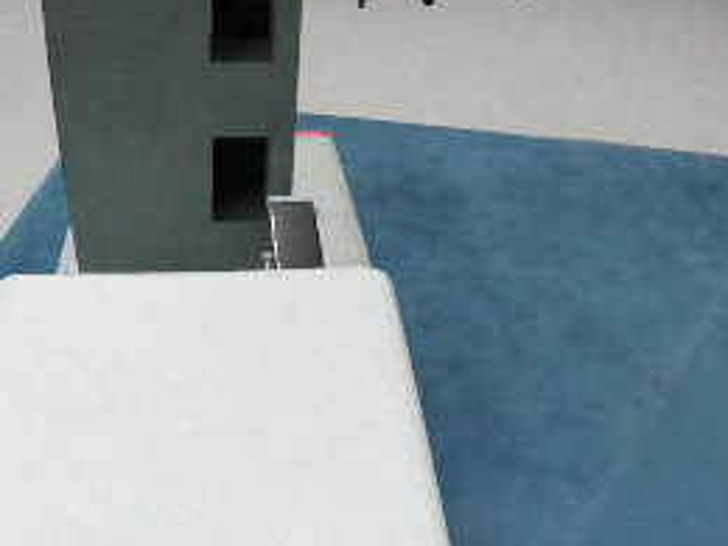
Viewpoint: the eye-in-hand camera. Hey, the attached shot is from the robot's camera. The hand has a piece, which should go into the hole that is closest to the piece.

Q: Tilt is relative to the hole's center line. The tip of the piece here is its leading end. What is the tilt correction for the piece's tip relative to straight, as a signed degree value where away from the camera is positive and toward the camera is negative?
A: +13.6°
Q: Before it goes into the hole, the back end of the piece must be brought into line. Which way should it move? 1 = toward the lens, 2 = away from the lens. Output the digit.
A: 1
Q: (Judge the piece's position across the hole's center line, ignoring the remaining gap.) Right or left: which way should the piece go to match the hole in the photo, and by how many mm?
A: Left, 6.9 mm
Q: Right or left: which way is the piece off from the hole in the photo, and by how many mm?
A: Right, 6.9 mm
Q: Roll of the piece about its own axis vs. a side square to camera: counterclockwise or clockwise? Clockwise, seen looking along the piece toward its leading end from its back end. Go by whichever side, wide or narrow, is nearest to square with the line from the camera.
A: Clockwise
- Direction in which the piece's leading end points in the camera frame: [-0.09, -0.71, 0.70]
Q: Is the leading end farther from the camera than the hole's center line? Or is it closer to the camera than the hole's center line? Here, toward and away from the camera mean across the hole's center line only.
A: Closer
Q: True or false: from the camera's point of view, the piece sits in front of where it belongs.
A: True
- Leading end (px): (285, 226)
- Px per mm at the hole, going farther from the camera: 4.5
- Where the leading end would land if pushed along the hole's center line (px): (274, 140)
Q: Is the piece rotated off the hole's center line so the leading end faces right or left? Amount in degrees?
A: 1.0° left
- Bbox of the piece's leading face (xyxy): [261, 192, 312, 256]
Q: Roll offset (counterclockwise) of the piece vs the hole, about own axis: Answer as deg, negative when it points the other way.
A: -0.7
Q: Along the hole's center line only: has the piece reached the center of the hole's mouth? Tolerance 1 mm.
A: No
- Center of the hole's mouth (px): (240, 181)
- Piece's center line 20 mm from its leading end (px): (301, 342)
